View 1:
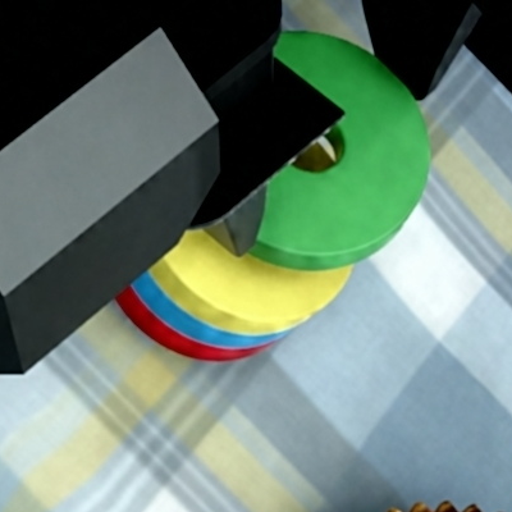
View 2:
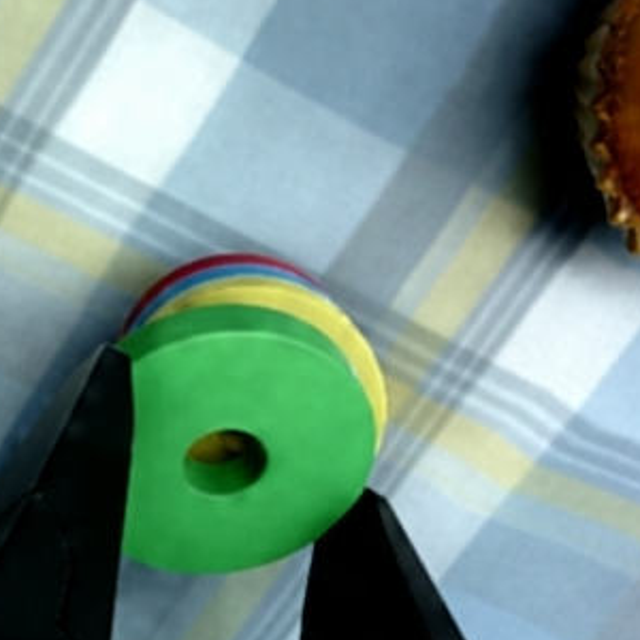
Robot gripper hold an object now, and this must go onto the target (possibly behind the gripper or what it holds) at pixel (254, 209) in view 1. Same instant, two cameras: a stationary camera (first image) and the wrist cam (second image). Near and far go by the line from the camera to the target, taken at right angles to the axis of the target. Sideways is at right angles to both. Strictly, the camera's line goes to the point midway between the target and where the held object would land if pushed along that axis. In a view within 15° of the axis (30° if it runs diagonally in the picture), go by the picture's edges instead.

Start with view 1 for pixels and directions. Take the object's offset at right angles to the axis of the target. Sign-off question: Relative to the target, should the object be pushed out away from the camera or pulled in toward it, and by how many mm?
In toward the camera, 7 mm

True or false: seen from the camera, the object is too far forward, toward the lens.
False

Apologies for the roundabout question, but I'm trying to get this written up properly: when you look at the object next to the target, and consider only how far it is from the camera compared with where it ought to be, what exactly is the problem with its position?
It's too far from the camera

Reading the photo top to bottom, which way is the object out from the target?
Toward the top

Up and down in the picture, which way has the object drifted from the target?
Up

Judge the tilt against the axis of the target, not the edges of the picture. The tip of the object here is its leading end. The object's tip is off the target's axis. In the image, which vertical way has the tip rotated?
Down

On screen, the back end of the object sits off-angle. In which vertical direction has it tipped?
Up

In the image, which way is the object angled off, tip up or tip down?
Tip down

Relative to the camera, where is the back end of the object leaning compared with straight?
Toward the camera
